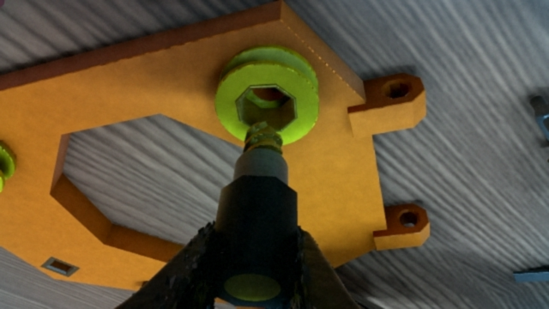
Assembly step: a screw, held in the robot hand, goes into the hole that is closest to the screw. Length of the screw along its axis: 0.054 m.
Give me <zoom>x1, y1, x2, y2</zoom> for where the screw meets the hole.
<zoom>170, 50, 390, 270</zoom>
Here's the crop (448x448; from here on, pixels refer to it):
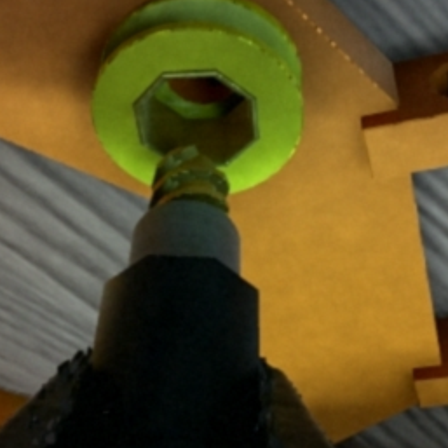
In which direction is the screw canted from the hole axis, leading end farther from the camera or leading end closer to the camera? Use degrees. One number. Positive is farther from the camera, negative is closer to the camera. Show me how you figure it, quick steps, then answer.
Leading end at (192, 170)
30 mm back along its center line: (180, 318)
If it were straight, that would be at (176, 320)
The difference has a component of 2.1 px closer to the camera
At about 4.51 px/mm, that's 2.1 / 4.51 = 0.5 mm
Its rear end leans asin(0.5 / 30) = 1° that way, so its leading end points farther from the camera
Answer: +1
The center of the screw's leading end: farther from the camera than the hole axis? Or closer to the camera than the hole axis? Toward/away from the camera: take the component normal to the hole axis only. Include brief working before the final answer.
Leading end at (192, 170), hole at (196, 122)
Gap along the axis ≈ 4.6 mm
Pushed straight in, it lands at (193, 151)
Its miss has a component of 29.2 px farther from the camera
Scale that way ≈ 4.74 px/mm
Offset = 29.2 / 4.74 = 6.2 mm
Answer: Farther
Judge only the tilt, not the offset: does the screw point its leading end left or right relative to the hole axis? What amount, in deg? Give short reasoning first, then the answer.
Leading end at (192, 170)
30 mm back along its center line: (180, 318)
If it were straight, that would be at (176, 320)
The difference has a component of 3.9 px right
At about 7.45 px/mm, that's 3.9 / 7.45 = 0.5 mm
Its rear end leans asin(0.5 / 30) = 1° that way, so its leading end points left
Answer: Left, 1 degree
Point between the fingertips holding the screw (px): (175, 402)
